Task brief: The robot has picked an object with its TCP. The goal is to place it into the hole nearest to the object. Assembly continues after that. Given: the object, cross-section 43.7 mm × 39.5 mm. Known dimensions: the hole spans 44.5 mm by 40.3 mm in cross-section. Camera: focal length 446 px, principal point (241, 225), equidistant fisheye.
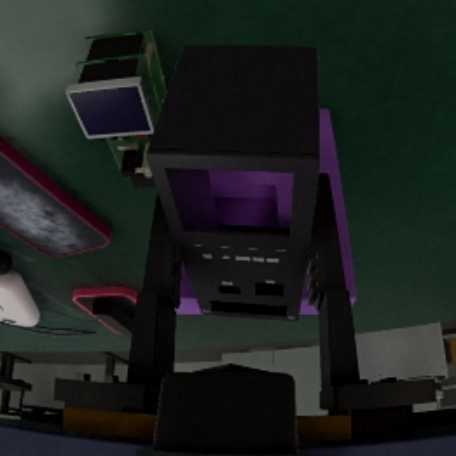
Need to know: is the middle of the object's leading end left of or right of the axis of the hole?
right

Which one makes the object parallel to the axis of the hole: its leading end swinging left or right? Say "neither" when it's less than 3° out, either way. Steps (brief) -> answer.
Leading end at (254, 271)
50 mm back along its center line: (249, 201)
If it were straight, that would be at (264, 209)
The difference has a component of 15.6 px left
At about 3.04 px/mm, that's 15.6 / 3.04 = 5.1 mm
Its tail end leans asin(5.1 / 50) = 6° that way, so its leading end points right
Answer: left

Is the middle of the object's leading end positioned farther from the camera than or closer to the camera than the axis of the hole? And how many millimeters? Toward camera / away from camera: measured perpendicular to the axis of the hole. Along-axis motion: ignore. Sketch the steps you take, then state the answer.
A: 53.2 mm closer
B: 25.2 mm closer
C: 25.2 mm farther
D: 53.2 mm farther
Leading end at (254, 271), hole at (235, 223)
Gap along the axis ≈ 4.8 mm
Pushed straight in, it lands at (253, 275)
Its miss has a component of 50.1 px closer to the camera
Scale that way ≈ 1.99 px/mm
Offset = 50.1 / 1.99 = 25.2 mm
Answer: B

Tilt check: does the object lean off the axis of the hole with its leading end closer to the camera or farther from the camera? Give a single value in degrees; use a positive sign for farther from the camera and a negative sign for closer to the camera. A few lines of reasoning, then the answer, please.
If it were straight, the object would be seen about 24° from end-on
It's seen about 27° from end-on
Its tail end leans 27 - 24 = 3° farther from the camera, so its leading end points closer to the camera
Answer: -3

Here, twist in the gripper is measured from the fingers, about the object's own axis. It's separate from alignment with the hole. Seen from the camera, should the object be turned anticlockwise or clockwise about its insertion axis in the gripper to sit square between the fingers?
Anticlockwise

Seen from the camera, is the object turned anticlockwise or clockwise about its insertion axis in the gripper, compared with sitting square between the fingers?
Clockwise

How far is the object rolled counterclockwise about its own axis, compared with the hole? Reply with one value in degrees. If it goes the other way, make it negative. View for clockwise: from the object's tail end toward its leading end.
-6
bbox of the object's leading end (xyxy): [201, 226, 302, 321]
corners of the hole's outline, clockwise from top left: (193, 183), (276, 184), (280, 267), (189, 266)
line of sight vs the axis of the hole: 30°
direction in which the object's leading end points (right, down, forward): [0.06, 0.55, 0.83]
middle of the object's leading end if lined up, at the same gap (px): (235, 218)
